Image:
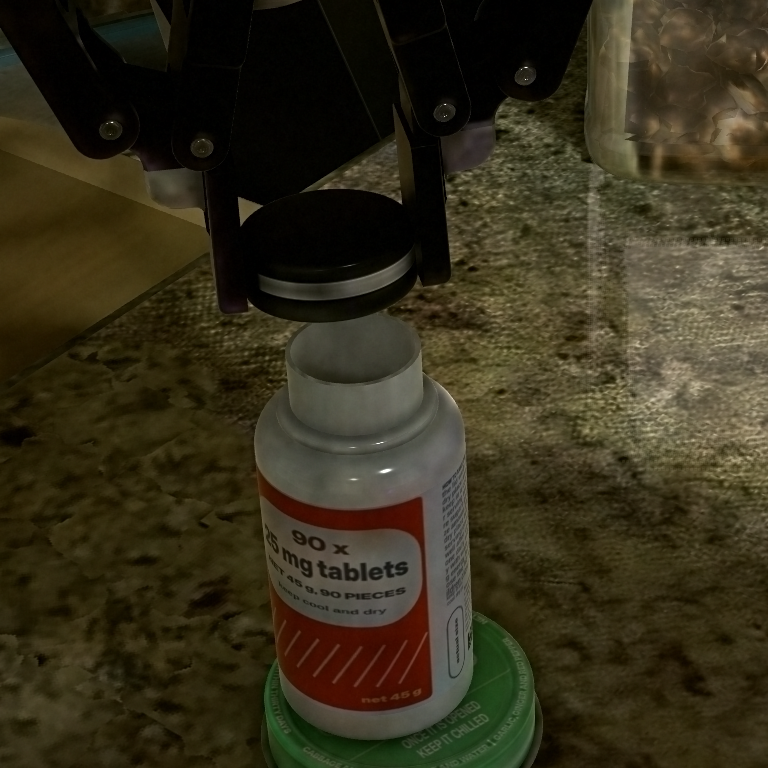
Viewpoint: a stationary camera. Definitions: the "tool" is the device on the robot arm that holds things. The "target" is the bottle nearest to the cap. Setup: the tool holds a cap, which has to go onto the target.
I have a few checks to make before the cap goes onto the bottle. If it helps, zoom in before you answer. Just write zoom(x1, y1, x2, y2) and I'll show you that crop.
zoom(150, 80, 490, 420)
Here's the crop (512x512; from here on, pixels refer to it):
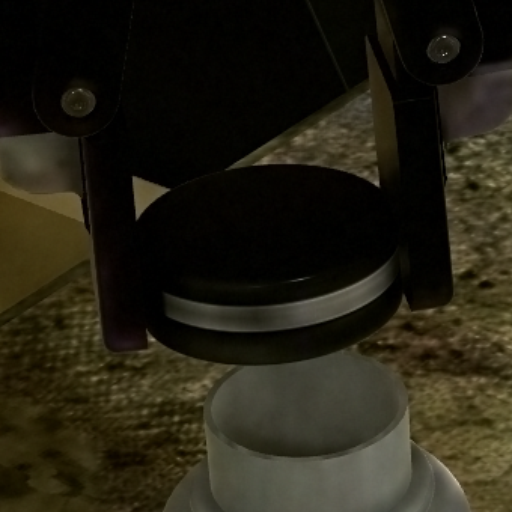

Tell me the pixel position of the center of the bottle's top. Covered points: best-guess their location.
[305, 402]

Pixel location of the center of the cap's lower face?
[272, 302]

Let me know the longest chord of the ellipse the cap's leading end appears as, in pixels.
264

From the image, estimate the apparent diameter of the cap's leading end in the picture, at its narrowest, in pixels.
123

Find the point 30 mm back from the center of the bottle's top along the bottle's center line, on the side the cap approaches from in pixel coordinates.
[292, 235]

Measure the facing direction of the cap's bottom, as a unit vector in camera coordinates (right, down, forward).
[0.07, 0.86, 0.51]

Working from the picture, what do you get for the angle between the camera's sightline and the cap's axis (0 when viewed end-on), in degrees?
62.1

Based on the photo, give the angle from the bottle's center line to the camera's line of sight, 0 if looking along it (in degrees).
56.4

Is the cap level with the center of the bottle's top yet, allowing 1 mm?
no

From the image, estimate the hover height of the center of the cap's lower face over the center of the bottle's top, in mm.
17.1

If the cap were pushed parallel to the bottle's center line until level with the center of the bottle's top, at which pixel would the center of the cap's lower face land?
[279, 396]

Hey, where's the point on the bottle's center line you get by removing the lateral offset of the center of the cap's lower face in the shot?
[298, 308]

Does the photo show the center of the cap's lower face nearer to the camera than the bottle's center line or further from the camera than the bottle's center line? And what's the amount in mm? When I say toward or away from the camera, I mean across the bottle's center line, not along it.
2.3 mm further

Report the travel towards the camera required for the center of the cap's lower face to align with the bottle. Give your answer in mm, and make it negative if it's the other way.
2.3

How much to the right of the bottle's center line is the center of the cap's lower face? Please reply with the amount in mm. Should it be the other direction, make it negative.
-3.9

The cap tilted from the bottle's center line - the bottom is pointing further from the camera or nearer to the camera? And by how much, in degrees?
3.8° nearer

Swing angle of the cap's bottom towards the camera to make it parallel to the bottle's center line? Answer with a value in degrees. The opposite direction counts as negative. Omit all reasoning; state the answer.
-3.8

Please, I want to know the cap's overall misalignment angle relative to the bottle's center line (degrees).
3.9
